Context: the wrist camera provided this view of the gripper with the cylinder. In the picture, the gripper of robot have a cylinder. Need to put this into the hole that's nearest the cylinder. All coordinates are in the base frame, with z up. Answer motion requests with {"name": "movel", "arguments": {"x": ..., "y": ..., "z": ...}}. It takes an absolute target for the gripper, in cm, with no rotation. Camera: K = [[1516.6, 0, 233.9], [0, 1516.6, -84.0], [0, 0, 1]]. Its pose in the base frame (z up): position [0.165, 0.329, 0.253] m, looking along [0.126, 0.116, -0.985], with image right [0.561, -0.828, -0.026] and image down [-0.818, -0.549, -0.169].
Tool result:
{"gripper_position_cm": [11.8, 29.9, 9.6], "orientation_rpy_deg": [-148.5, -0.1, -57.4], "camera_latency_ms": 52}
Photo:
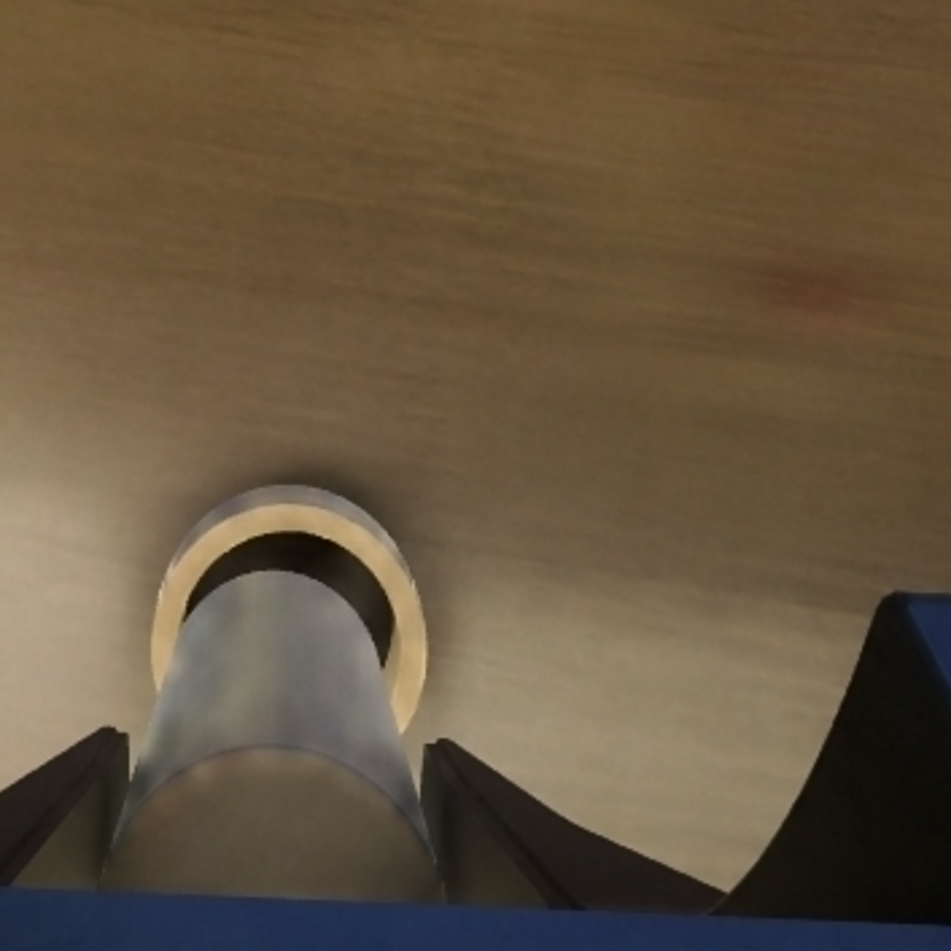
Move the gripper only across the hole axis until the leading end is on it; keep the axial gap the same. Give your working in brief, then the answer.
Now at [11.8, 29.9, 9.6]
Move by [0.1, -0.2, 0.0]
x: 11.8 + 0.1 = 11.9
y: 29.9 - 0.2 = 29.7
z: 9.6 + 0.0 = 9.6
So: {"name": "movel", "arguments": {"x": 11.9, "y": 29.7, "z": 9.6}}
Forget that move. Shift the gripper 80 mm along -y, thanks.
{"name": "movel", "arguments": {"x": 11.8, "y": 21.9, "z": 9.6}}
